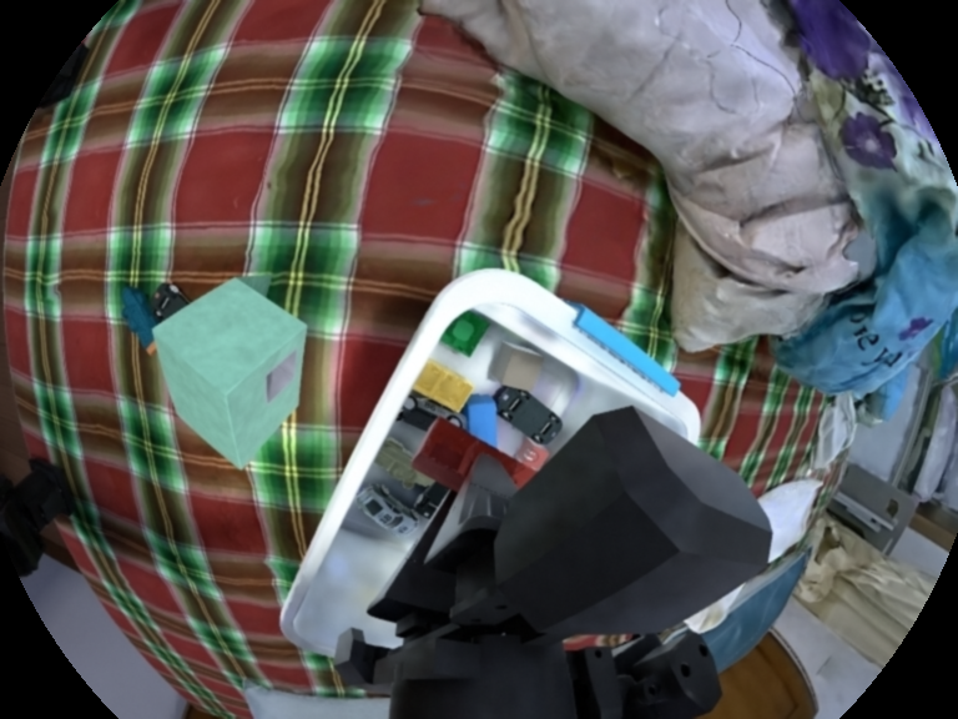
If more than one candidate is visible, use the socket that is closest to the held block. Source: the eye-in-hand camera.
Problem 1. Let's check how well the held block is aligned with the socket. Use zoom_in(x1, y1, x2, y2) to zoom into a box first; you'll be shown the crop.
zoom_in(190, 220, 530, 560)
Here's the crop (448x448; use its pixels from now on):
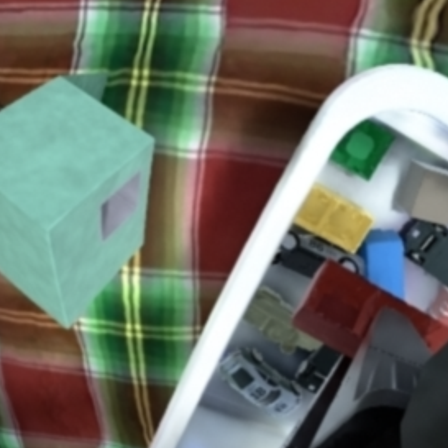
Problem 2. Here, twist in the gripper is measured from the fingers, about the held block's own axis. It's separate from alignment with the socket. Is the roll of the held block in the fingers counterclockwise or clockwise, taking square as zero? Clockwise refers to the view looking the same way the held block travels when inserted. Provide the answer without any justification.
counterclockwise
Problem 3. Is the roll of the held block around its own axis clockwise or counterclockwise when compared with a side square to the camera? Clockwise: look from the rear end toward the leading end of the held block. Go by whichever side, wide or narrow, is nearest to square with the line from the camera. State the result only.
clockwise
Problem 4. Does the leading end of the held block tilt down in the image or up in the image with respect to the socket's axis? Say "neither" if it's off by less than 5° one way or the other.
neither
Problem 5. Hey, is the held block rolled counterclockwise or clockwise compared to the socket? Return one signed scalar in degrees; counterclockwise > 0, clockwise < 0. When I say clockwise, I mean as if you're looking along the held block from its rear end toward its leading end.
10
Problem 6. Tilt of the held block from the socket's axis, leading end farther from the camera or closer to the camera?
closer
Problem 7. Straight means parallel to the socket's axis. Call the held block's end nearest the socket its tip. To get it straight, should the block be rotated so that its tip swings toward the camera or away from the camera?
Away from the camera
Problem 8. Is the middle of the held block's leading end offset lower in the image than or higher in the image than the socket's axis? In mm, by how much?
higher, 10 mm
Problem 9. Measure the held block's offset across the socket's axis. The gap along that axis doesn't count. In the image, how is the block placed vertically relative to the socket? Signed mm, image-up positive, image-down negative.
+10 mm
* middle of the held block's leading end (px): [307, 291]
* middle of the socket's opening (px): [120, 207]
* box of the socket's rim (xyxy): [101, 170, 140, 243]
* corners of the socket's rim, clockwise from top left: [101, 205], [140, 170], [137, 208], [102, 243]
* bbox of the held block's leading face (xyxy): [286, 256, 328, 324]
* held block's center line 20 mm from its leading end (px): [354, 318]
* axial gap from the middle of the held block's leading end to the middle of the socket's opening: 77 mm
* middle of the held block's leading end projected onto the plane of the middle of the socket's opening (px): [134, 184]
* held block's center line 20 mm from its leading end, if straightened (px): [355, 317]
